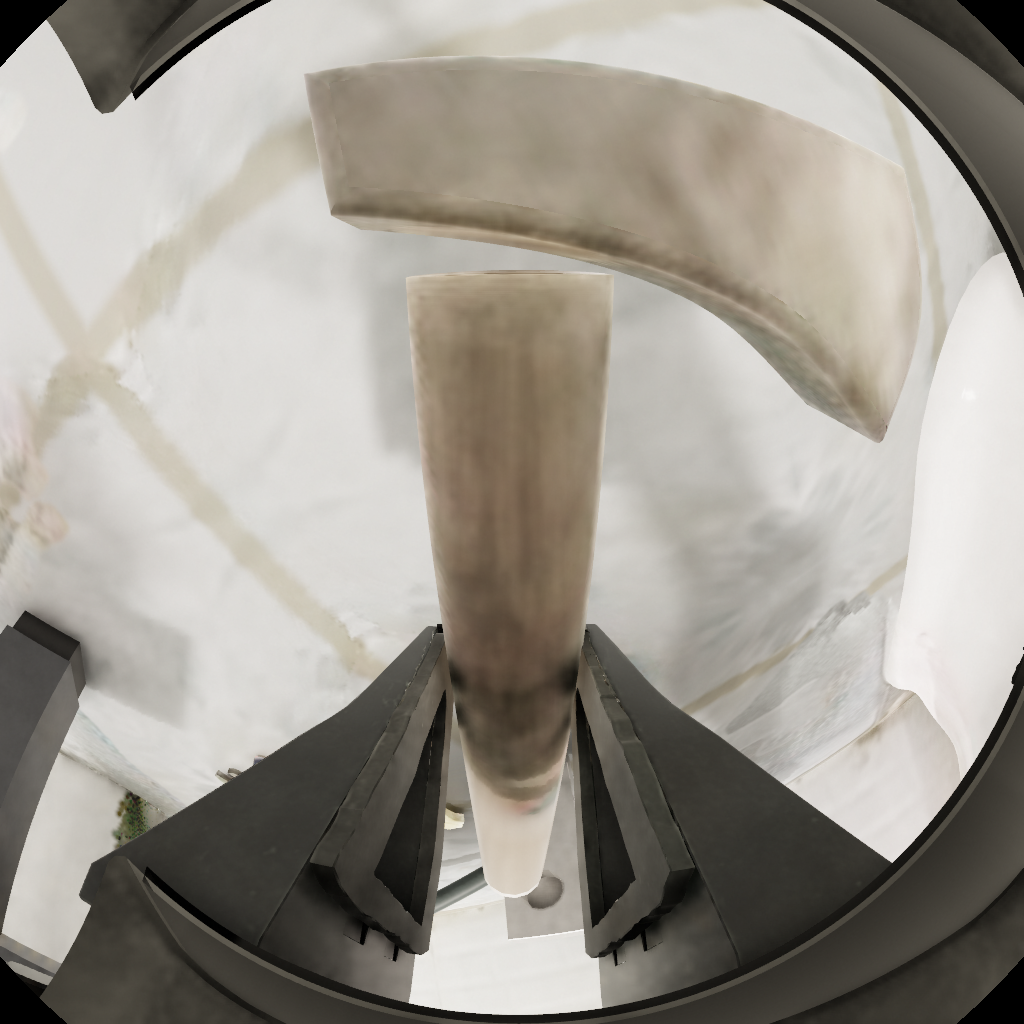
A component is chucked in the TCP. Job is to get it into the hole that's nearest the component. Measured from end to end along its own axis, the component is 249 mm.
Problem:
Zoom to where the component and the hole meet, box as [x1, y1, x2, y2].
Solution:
[390, 770, 640, 1020]
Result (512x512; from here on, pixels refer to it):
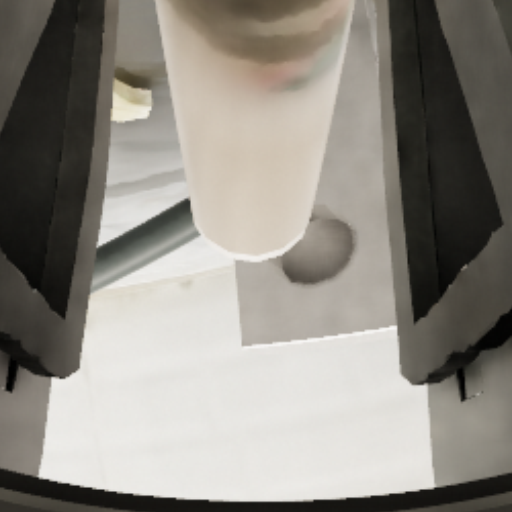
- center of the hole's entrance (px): [308, 243]
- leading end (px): [251, 209]
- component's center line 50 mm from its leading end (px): [245, 140]
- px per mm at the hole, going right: 3.4
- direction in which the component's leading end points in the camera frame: [0.03, 0.86, 0.50]
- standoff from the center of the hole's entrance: 82.5 mm
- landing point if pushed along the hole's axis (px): [320, 264]
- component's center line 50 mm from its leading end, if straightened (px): [184, 152]

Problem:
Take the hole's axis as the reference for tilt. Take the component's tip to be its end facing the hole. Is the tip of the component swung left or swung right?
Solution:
It's swung left.

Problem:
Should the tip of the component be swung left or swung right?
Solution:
It should be swung right.

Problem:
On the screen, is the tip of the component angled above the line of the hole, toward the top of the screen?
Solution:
No

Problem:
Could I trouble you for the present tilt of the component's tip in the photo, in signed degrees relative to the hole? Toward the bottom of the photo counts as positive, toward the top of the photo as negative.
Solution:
+2°

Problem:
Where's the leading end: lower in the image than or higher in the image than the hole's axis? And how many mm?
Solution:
lower, 7.1 mm

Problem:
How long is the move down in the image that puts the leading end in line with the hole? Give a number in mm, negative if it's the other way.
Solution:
-7.1
